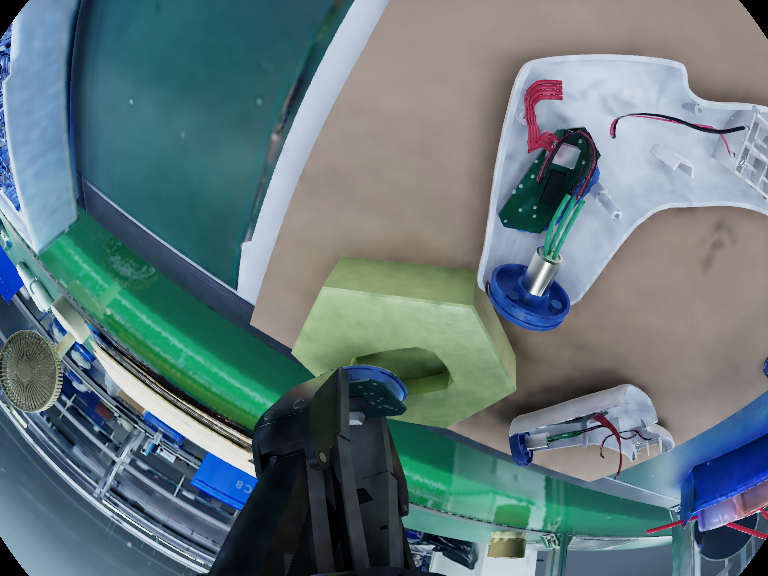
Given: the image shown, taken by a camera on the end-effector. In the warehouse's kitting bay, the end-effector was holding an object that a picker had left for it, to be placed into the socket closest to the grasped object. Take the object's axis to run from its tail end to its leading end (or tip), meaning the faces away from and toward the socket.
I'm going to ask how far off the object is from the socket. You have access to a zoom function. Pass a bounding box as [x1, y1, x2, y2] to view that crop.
[250, 190, 570, 510]
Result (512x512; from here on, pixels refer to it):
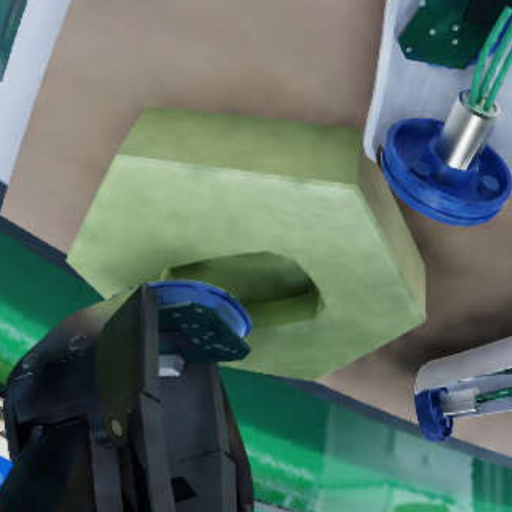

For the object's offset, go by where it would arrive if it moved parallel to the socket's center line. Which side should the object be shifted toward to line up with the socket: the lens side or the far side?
the lens side

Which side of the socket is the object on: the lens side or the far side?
the far side

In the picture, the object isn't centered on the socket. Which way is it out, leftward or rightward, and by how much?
Leftward, 15.3 mm

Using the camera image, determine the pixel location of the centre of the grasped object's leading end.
(177, 310)

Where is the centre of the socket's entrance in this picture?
(235, 296)

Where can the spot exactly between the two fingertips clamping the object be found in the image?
(146, 339)

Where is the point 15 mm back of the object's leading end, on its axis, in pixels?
(162, 351)

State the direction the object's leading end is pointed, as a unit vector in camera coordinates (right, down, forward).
[0.25, -0.61, 0.75]

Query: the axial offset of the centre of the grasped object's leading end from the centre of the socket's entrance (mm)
4.8 mm

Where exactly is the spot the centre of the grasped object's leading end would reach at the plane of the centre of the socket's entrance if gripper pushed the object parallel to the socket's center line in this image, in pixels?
(182, 297)

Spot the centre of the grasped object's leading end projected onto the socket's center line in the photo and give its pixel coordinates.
(231, 309)
